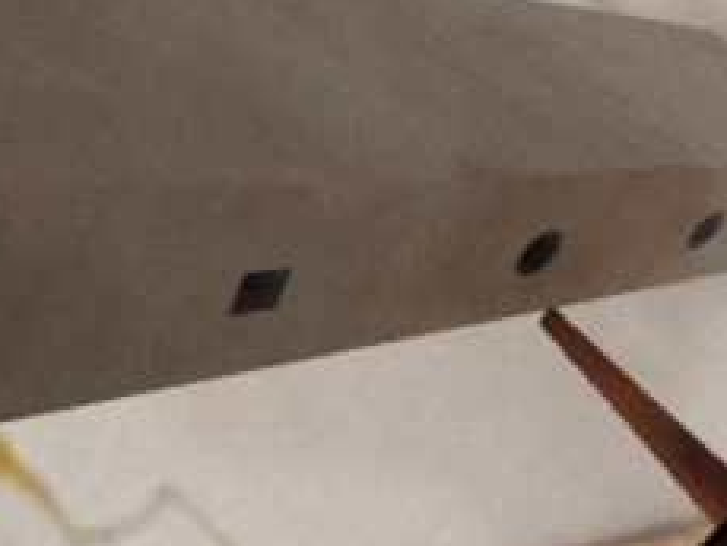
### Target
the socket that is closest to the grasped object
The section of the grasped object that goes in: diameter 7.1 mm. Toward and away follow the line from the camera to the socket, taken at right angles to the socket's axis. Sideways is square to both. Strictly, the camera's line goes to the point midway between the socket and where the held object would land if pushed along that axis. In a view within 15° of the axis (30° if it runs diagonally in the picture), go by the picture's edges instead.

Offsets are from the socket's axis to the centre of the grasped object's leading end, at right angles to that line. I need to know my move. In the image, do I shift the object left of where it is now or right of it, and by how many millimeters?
Right of it, 5.4 mm
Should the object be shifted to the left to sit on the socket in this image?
No
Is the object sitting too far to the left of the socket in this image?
Yes
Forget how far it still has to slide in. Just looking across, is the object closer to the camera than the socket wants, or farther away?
farther away
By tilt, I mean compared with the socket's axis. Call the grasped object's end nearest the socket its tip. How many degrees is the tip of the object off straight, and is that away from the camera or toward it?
10°, toward the camera
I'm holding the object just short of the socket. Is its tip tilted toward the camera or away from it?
Toward the camera.
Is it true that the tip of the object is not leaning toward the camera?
No
